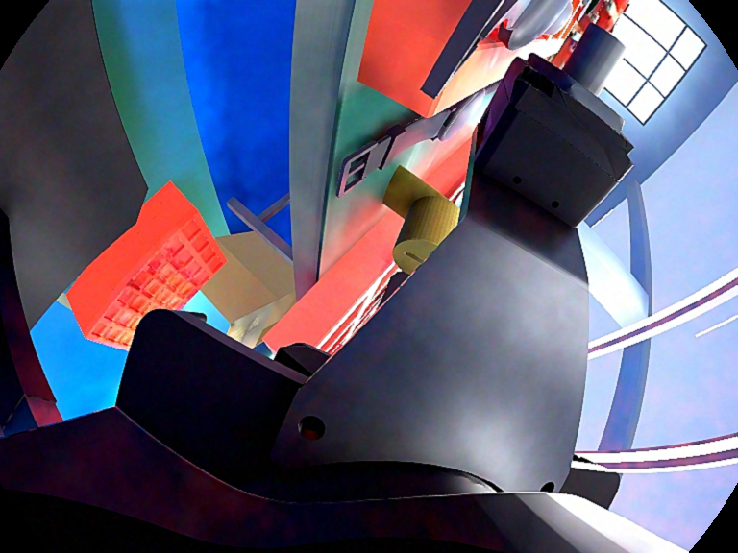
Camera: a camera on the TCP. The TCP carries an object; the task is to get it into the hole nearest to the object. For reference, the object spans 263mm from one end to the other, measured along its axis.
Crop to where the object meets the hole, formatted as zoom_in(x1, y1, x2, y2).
zoom_in(380, 220, 480, 320)
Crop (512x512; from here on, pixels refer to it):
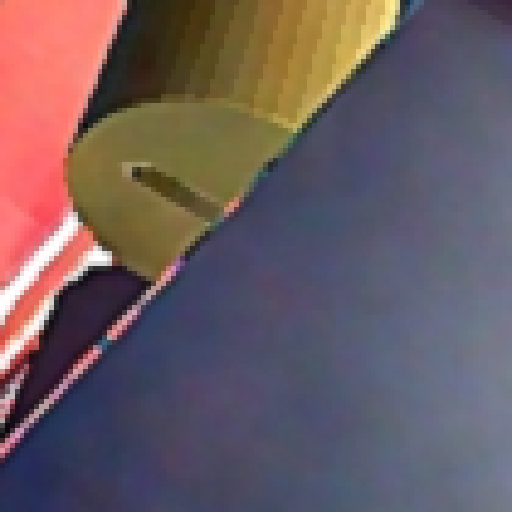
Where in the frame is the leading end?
(154, 288)
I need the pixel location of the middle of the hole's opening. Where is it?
(219, 216)
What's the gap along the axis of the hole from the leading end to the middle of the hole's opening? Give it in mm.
7.9 mm
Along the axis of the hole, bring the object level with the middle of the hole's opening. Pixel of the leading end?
(172, 232)
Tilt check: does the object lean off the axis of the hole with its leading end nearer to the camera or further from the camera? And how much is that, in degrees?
further, 1°
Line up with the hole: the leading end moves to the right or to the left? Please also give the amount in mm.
right, 4.5 mm
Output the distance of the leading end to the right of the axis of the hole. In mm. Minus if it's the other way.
-4.5
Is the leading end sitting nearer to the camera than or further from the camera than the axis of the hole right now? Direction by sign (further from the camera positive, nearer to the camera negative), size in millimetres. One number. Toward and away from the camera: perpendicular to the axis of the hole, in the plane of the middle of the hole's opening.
5.7
